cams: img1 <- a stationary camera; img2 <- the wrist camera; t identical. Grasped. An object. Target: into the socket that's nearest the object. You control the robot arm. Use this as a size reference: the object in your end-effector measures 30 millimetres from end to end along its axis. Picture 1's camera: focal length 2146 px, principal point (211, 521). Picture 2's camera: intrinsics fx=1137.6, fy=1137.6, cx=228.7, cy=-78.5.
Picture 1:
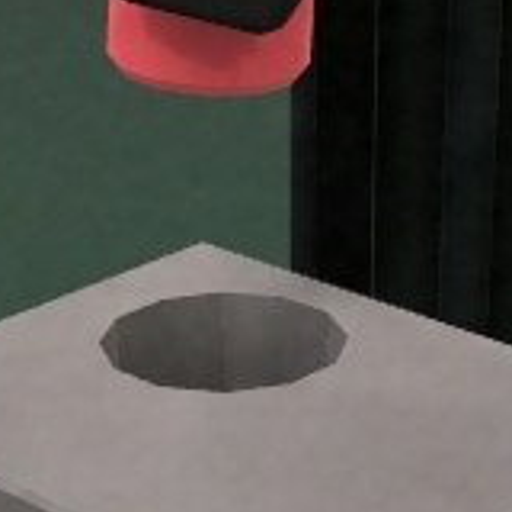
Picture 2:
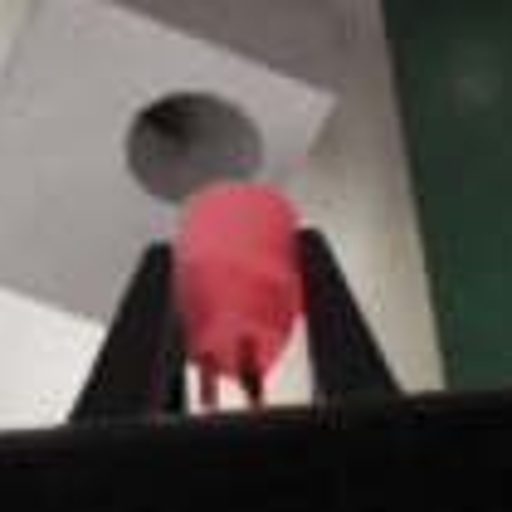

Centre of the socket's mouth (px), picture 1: (223, 339)
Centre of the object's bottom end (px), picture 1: (208, 68)
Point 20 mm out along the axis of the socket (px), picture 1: (219, 119)
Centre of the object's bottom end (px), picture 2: (236, 225)
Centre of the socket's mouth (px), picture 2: (193, 151)
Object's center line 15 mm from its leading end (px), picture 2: (238, 309)
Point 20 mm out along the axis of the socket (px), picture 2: (186, 235)
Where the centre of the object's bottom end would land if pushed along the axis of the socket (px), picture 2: (239, 133)
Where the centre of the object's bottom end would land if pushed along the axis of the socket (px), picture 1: (213, 305)

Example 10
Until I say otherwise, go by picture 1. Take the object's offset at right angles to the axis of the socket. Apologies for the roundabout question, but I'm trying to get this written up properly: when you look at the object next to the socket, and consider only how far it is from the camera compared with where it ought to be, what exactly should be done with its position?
Move it closer to the camera

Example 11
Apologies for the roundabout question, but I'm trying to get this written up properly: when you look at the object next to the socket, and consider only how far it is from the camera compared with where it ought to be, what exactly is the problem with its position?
It's too far from the camera

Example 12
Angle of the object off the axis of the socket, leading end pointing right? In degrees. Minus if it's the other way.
-4

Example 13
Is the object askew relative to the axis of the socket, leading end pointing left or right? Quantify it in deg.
Left, 4°

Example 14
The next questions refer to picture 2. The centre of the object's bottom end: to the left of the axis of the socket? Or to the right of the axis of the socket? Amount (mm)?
Right, 6.9 mm
